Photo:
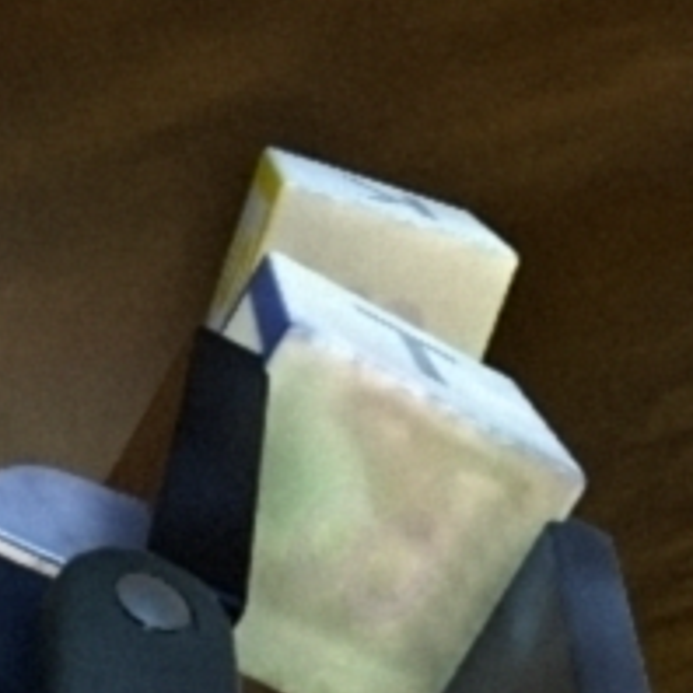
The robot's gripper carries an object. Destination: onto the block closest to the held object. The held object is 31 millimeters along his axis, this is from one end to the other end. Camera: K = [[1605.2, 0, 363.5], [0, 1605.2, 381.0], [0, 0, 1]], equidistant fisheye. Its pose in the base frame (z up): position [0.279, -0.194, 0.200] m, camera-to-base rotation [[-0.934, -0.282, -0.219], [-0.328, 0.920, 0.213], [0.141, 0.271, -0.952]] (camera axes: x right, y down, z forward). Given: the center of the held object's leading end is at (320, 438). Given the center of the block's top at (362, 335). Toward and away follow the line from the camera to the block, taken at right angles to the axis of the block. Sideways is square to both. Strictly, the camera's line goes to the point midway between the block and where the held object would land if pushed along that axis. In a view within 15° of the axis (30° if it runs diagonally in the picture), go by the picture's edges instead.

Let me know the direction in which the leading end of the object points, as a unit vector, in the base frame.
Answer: [-0.01, 0.00, -1.00]

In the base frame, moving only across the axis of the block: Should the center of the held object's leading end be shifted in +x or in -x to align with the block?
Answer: -x

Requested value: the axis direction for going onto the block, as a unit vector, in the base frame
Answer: [0.00, 0.00, -1.00]

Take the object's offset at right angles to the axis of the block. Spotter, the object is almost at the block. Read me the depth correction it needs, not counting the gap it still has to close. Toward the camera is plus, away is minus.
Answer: +1.6 mm

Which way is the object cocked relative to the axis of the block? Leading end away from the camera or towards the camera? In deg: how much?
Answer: 0°

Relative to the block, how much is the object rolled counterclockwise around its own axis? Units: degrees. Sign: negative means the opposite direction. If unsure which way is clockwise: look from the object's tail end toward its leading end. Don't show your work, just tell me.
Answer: -11

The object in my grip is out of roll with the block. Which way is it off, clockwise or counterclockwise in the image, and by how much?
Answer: Clockwise, by 11°.
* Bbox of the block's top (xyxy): [201, 175, 523, 485]
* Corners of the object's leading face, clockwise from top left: (264, 243), (516, 381), (372, 617), (123, 494)
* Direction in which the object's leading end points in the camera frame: [-0.13, -0.27, 0.95]
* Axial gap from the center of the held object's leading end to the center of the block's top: 21.9 mm
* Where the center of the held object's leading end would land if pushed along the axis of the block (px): (298, 380)
